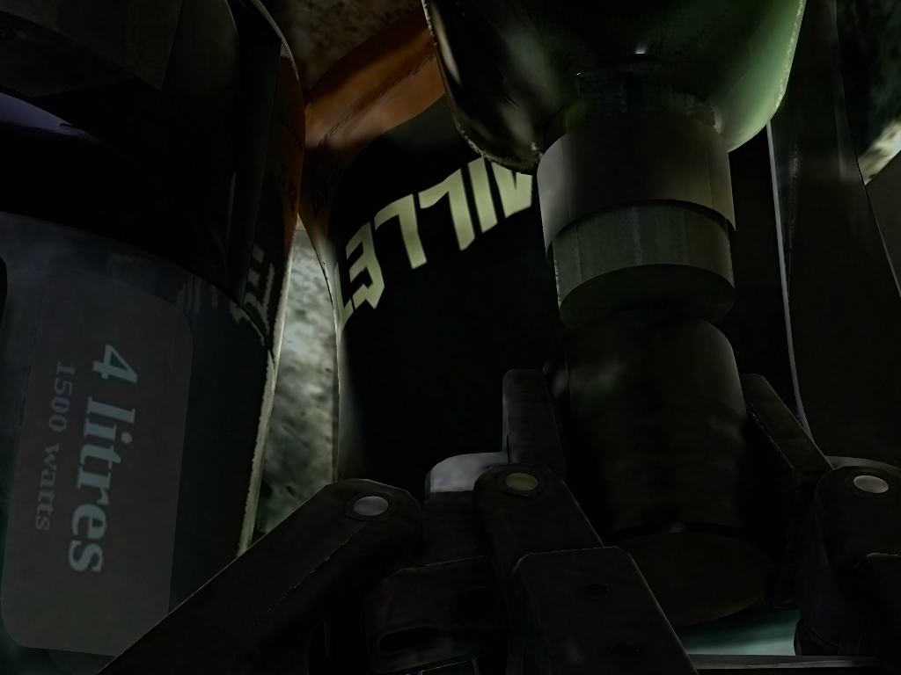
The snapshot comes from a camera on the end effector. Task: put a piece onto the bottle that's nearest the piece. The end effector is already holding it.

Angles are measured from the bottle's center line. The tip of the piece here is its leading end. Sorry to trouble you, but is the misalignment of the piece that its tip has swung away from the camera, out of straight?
Yes
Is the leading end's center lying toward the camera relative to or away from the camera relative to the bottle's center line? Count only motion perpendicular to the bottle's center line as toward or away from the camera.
Away
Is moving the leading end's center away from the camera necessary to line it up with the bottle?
No
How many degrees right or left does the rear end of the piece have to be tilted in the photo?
2° left.
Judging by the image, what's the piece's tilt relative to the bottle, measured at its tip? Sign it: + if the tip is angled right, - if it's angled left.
-2°
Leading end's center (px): [637, 372]
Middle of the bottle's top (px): [646, 307]
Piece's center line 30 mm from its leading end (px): [660, 536]
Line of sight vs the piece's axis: 52°
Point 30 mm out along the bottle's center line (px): [666, 490]
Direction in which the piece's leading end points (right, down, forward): [0.01, -0.76, 0.65]
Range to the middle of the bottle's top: 16.2 cm
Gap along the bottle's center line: 7 mm
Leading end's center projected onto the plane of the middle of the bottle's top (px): [633, 330]
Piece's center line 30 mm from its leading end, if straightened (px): [655, 555]
